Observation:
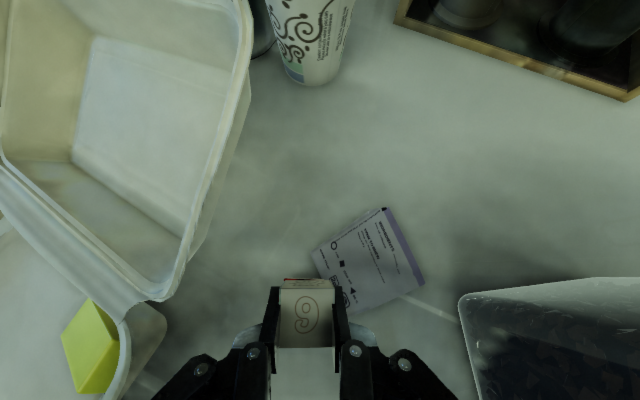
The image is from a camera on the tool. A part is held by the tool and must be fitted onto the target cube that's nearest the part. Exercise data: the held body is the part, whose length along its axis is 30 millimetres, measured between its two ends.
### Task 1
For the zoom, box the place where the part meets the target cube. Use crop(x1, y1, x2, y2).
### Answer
crop(250, 250, 350, 350)
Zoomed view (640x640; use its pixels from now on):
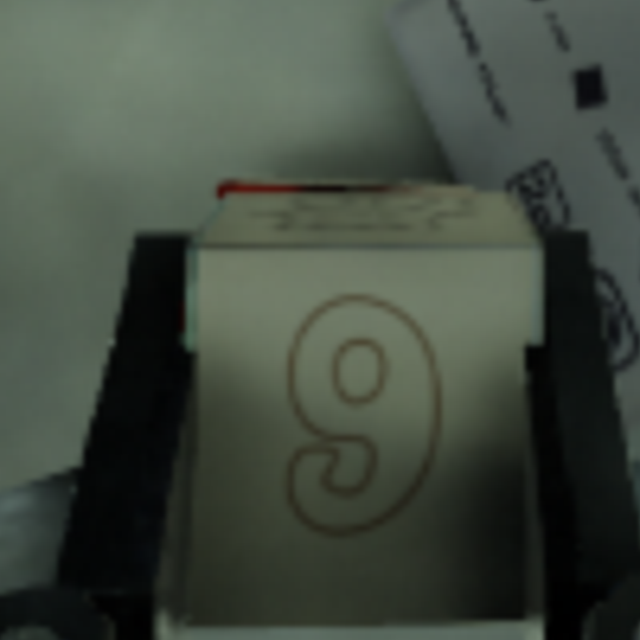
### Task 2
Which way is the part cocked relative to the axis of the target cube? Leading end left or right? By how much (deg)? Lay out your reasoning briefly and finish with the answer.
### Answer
Leading end at (367, 344)
30 mm back along its center line: (363, 432)
If it were straight, that would be at (355, 390)
The difference has a component of 8.8 px right
At about 12.13 px/mm, that's 8.8 / 12.13 = 0.7 mm
Its tail end leans asin(0.7 / 30) = 1° that way, so its leading end points left
Answer: Left, 1°
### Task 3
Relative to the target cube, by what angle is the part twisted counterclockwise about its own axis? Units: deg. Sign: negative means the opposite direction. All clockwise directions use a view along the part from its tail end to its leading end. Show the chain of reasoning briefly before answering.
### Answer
Across its leading end, its midline runs from (219, 345) to (514, 343)
Matched to the target cube, that would run from (219, 340) to (514, 348)
So it's rolled about 2° counterclockwise
Answer: 2
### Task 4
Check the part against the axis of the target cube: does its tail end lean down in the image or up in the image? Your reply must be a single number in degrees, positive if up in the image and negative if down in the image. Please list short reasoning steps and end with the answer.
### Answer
Leading end at (367, 344)
30 mm back along its center line: (363, 432)
If it were straight, that would be at (355, 390)
The difference has a component of 41.9 px down in the image
At about 13.29 px/mm, that's 41.9 / 13.29 = 3.2 mm
Its tail end leans asin(3.2 / 30) = 6° that way, so its leading end points up in the image
Answer: -6
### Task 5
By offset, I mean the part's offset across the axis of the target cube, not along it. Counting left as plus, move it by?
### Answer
2.9 mm
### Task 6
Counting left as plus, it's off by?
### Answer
-2.9 mm
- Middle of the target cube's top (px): (342, 333)
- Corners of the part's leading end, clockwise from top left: (224, 192), (513, 191), (515, 500), (215, 503)
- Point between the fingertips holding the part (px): (367, 307)
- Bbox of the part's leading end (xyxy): [215, 191, 515, 503]
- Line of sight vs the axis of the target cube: 7°
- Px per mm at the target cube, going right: 9.5
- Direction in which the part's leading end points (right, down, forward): [-0.04, 0.19, 0.98]
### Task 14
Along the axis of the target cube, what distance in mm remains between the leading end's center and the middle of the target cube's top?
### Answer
Hard to tell from nearly end-on: about 0 to 12 mm. A look from the side would settle it.
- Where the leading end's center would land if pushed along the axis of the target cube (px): (369, 336)
